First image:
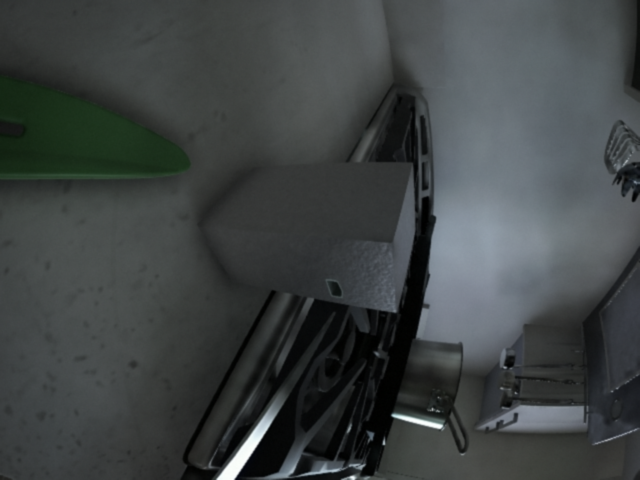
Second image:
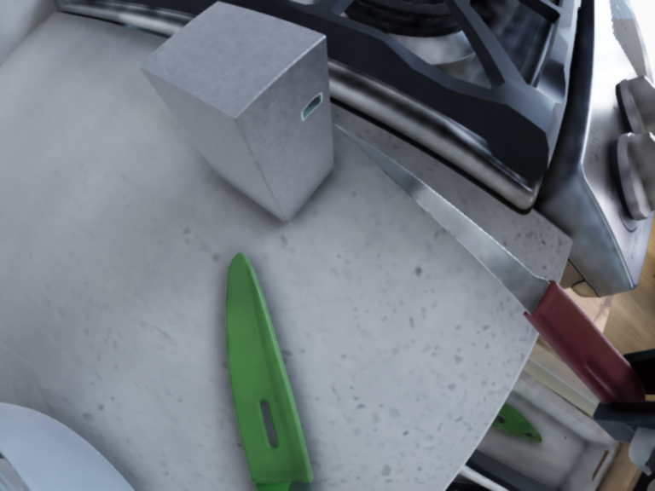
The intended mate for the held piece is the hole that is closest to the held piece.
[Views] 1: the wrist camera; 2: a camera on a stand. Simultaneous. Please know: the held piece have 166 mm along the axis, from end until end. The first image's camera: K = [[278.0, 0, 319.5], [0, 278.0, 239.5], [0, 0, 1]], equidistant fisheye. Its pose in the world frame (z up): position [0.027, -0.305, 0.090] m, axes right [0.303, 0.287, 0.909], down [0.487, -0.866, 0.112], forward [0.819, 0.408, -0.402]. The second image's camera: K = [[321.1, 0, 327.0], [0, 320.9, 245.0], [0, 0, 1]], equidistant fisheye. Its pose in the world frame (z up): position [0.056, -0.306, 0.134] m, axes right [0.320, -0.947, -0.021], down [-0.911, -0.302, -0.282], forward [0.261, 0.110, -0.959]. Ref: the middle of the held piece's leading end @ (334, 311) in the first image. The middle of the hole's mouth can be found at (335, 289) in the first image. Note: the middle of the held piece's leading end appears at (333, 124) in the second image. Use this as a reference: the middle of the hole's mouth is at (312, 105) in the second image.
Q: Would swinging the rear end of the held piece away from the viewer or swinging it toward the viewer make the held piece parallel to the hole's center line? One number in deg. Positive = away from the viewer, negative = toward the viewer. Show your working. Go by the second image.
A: Leading end at (333, 124)
50 mm back along its center line: (475, 238)
If it were straight, that would be at (488, 224)
The difference has a component of 2.0 px away from the viewer
At about 0.7 px/mm, that's 2.0 / 0.7 = 2.9 mm
Its rear end leans asin(2.9 / 50) = 3° that way, so its leading end points toward the viewer
Answer: -3
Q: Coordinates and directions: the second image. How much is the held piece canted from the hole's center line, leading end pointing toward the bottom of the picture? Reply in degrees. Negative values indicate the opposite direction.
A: -6
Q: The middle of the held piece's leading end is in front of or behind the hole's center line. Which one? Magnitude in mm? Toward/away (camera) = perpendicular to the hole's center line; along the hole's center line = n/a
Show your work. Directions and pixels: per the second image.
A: The second image: leading end at (333, 124), hole at (312, 105)
The first image: leading end at (334, 311), hole at (335, 289)
Let g be the gap along the axis, d the offset away from the second image's camera, and s the offset downward in the second image
s ≈ 1.8 mm
In the second image it looks 7.8 mm out along the axis: 0.9 g + 0.44 d = 7.8
In the first image it looks 2.8 mm across the axis (right is positive): -0.57 d - 0.82 s = 2.8
Solving: g = 12.3 mm, d = -7.5 mm
Answer: 7.5 mm in front
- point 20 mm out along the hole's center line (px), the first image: (314, 336)
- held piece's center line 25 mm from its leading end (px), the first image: (294, 378)
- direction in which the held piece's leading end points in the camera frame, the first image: [0.47, -0.62, 0.63]
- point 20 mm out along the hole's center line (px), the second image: (365, 135)
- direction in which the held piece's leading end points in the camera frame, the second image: [-0.76, -0.64, 0.09]
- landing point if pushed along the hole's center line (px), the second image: (299, 105)
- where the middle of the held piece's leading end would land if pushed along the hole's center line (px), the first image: (347, 282)
